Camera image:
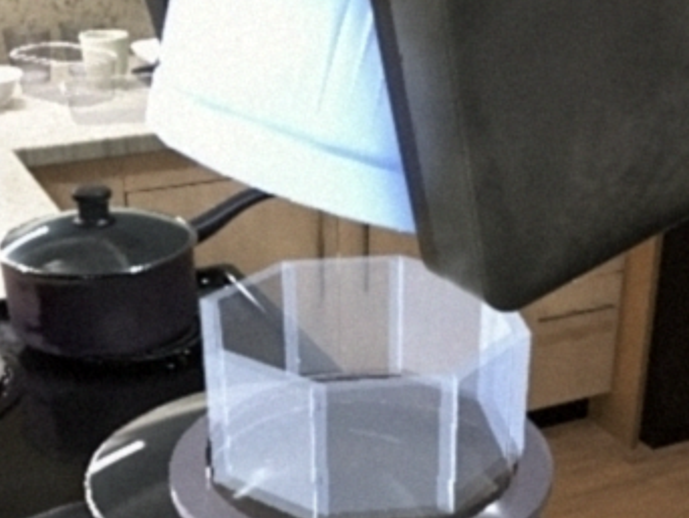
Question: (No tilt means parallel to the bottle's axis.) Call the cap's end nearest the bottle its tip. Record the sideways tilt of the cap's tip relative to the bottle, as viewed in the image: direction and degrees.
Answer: Left, 15°
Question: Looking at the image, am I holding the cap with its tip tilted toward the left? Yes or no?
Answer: Yes
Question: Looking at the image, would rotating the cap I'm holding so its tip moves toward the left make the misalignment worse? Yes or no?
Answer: Yes
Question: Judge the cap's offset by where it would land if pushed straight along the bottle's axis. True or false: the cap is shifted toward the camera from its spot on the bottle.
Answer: True
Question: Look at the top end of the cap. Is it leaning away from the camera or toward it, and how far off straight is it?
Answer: Away from the camera, 6 degrees
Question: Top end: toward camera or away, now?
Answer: away
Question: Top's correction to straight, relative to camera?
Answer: 6° toward the camera.
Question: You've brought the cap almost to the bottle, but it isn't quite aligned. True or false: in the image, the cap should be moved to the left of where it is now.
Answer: True
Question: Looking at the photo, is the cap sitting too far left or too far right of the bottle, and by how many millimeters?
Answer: Too far right, 1 mm
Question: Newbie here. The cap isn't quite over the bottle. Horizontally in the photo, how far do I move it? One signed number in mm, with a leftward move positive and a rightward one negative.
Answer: +1 mm
